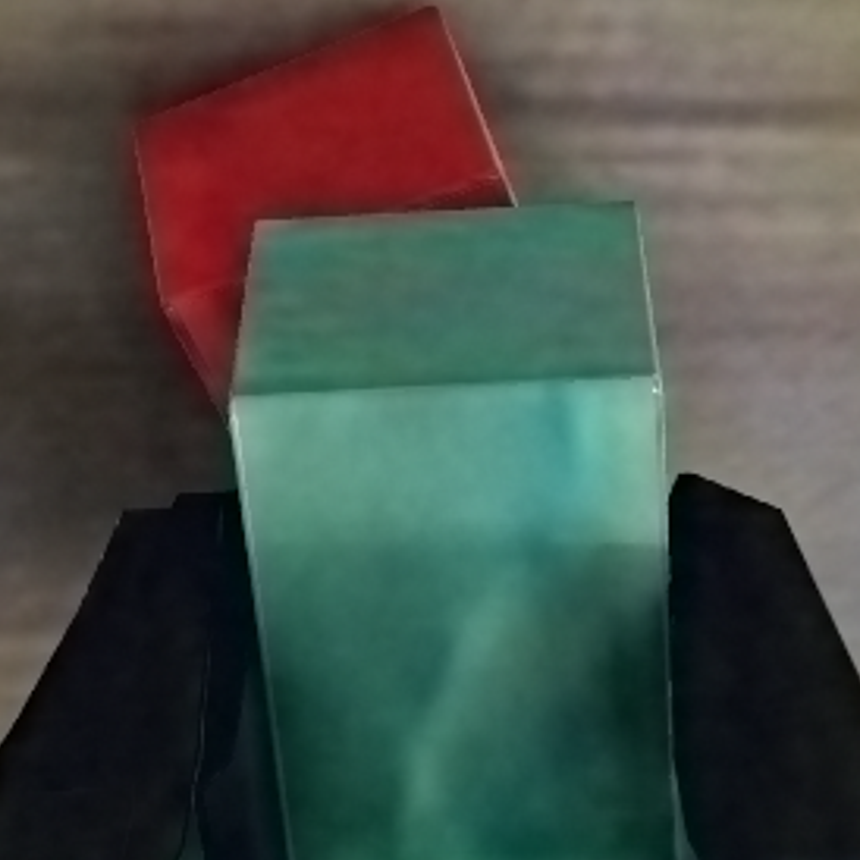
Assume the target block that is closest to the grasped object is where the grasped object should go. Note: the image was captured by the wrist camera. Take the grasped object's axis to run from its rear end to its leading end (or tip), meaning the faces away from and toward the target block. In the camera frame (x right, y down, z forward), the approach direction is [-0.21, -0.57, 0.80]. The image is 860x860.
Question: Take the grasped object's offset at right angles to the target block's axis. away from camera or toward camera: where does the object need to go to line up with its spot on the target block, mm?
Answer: away from camera, 2.8 mm

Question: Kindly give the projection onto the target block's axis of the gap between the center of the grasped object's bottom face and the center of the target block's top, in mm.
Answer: 7.7 mm

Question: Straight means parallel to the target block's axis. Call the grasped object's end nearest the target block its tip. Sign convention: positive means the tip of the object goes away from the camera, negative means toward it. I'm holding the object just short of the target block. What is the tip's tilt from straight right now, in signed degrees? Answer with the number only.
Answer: 9

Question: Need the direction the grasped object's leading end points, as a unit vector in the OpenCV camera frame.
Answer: [-0.03, -0.48, 0.88]

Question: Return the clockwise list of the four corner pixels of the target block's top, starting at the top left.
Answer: (156, 307), (500, 167), (710, 662), (416, 781)

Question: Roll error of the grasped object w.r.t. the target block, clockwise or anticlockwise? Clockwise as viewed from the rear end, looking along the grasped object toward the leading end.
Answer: Clockwise

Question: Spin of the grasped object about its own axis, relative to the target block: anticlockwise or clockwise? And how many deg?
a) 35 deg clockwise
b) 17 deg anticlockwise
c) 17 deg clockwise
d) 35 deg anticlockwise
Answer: c

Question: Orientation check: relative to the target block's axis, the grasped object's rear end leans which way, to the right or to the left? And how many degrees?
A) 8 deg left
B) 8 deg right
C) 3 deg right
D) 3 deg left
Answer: A

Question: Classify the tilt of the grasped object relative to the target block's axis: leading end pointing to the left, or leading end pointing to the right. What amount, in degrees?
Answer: Right, 8 deg

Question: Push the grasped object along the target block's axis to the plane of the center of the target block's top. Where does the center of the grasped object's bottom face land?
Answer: (455, 473)

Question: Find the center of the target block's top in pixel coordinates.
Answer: (455, 499)

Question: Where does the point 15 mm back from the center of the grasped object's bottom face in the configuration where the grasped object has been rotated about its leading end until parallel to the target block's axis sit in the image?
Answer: (505, 645)

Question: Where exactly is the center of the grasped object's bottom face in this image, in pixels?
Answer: (471, 528)
